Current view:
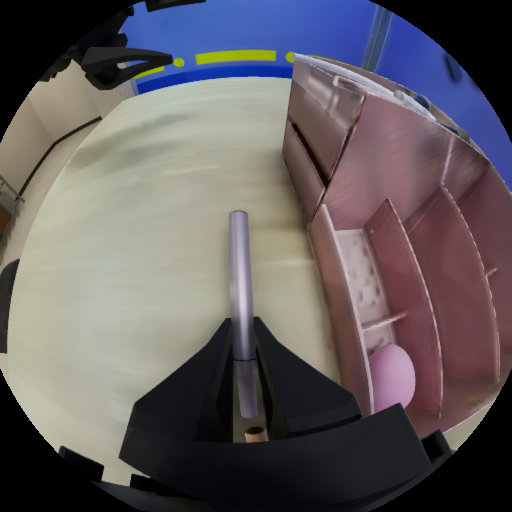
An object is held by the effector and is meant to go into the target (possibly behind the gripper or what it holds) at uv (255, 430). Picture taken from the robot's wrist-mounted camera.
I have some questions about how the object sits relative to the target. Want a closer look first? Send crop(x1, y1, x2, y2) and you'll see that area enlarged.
crop(220, 360, 320, 460)
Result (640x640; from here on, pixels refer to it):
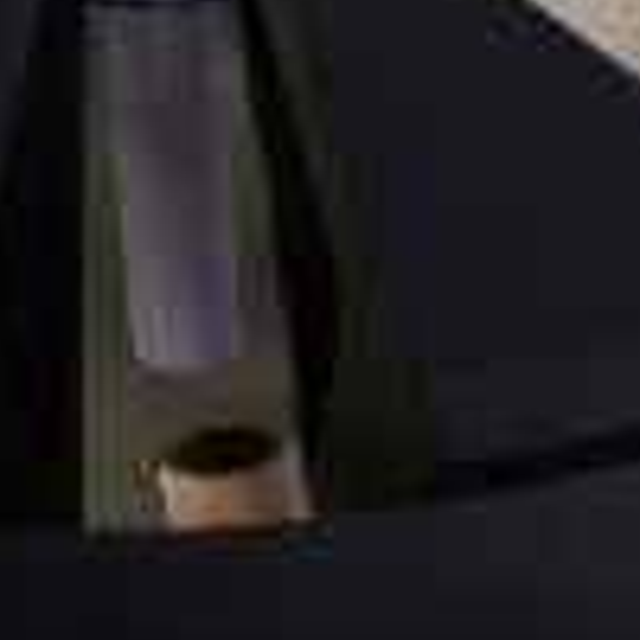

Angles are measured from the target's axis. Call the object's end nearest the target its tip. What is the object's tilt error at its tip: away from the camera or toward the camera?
The tip is off by 4.1° away from the camera.

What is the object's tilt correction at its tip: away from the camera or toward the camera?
The tip needs 4.1° toward the camera.

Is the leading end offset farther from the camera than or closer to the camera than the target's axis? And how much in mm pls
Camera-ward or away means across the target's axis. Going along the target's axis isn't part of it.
3.1 mm closer

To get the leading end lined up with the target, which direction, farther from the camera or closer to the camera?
Farther

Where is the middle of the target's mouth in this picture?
(226, 449)

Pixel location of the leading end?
(188, 349)

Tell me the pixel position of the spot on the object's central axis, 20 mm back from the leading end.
(172, 166)

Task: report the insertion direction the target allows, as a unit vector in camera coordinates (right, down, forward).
[0.14, 0.91, -0.40]

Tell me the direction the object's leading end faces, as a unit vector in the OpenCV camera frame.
[0.07, 0.94, -0.34]

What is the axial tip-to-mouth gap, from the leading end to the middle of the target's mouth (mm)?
13.8

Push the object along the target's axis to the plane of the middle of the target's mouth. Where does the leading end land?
(209, 465)

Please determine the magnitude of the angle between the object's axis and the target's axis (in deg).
5.6
